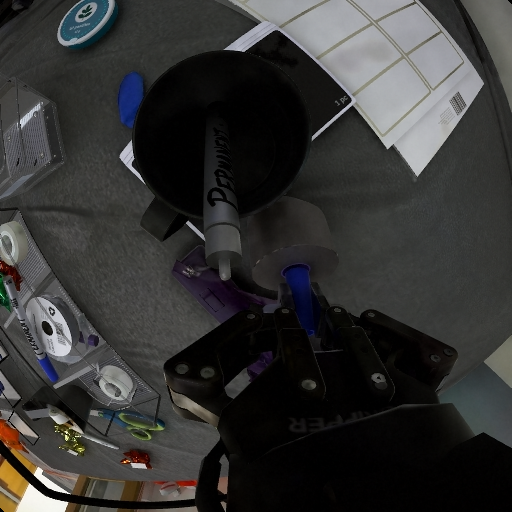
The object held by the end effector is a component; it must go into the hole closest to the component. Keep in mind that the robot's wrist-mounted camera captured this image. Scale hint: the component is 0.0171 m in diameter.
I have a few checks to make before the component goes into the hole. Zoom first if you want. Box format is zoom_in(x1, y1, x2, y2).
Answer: zoom_in(250, 230, 370, 350)
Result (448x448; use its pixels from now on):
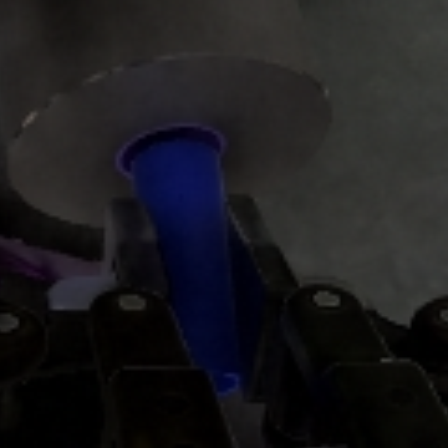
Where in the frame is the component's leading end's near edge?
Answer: (170, 139)
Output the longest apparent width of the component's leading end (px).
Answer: 88 px
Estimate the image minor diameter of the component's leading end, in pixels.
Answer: 47 px
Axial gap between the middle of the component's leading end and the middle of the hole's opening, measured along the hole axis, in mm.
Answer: 2.3 mm
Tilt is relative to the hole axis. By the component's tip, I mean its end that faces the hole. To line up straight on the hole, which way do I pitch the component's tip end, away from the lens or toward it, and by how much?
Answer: Toward the lens, 4°
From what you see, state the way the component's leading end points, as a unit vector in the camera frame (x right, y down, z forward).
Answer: [-0.01, -0.80, 0.60]
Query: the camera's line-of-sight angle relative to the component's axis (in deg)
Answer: 58 degrees
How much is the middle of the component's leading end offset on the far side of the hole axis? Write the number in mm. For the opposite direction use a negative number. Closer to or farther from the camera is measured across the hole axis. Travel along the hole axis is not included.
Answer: -0.1
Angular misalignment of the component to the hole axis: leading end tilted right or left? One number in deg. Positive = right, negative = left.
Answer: +4
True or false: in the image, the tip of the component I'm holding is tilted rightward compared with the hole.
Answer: True
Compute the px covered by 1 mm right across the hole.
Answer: 5.2
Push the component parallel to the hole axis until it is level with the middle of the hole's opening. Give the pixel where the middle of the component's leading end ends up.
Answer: (173, 153)
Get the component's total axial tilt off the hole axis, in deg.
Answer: 5 degrees
